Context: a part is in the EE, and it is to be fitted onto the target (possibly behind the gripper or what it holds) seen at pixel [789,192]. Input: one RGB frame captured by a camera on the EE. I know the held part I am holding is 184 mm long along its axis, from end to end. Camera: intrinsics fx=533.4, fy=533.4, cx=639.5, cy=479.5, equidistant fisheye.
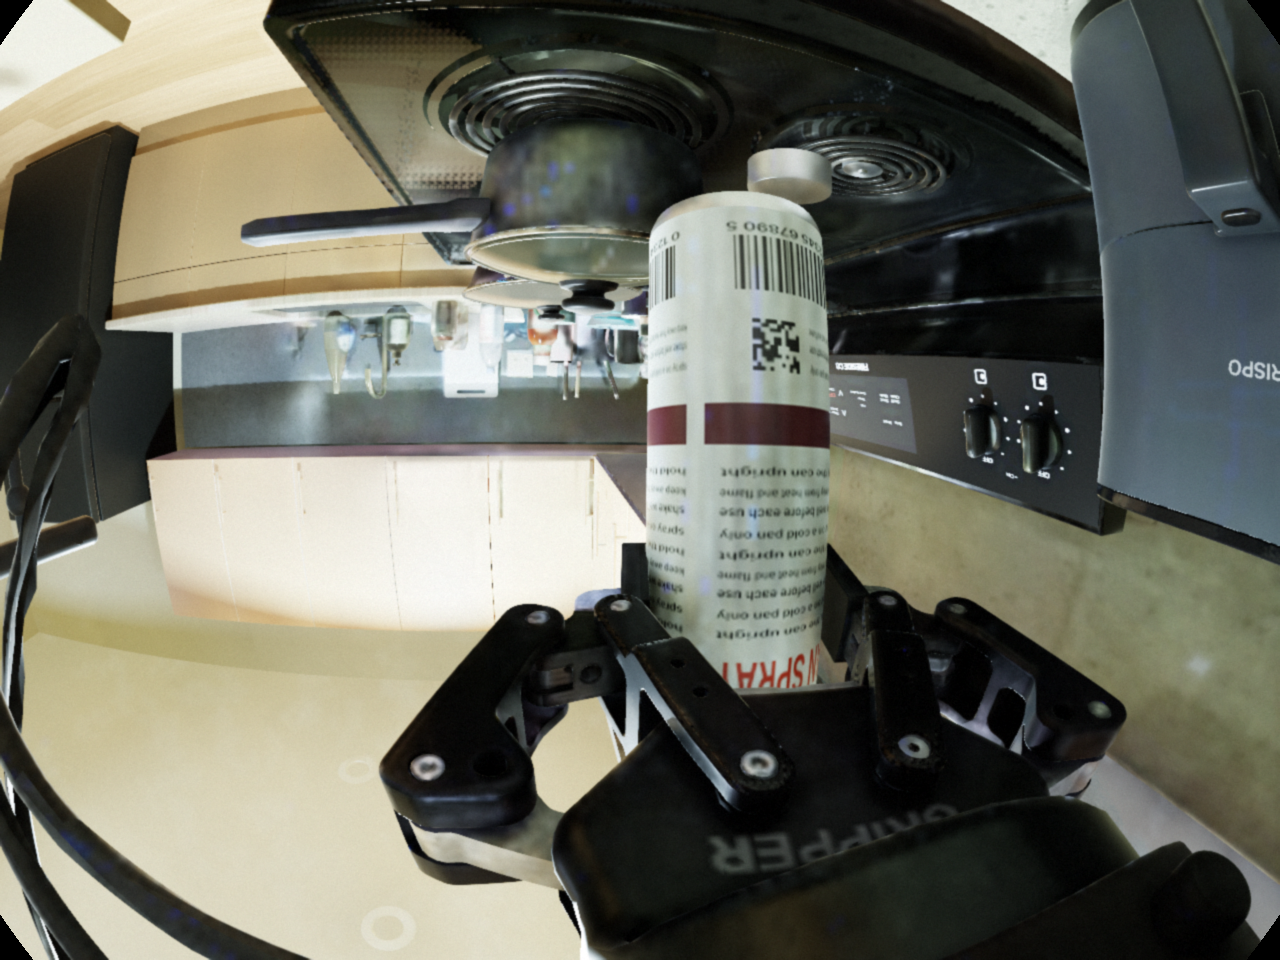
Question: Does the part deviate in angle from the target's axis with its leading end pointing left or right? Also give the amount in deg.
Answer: Left, 4 deg

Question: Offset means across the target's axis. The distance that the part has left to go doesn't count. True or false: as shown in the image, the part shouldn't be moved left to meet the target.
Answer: True

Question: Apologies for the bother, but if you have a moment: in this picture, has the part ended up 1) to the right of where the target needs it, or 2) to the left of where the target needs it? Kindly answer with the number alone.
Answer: 2

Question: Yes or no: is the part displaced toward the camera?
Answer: No

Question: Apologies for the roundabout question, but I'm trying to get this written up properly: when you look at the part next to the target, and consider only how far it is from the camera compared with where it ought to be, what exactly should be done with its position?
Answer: Move it closer to the camera

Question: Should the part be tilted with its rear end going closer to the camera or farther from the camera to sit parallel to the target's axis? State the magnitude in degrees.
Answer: Farther, 10 deg

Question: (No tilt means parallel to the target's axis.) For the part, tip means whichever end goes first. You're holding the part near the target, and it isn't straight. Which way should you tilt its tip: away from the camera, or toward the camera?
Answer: toward
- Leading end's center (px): [735, 227]
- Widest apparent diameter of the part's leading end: 161 px
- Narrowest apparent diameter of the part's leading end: 69 px
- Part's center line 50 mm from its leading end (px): [738, 384]
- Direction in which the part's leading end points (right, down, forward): [0.01, -1.00, -0.03]
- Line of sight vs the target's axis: 70 deg
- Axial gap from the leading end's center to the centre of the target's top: 11.7 mm
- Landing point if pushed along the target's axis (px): [735, 193]
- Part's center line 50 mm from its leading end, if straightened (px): [729, 385]
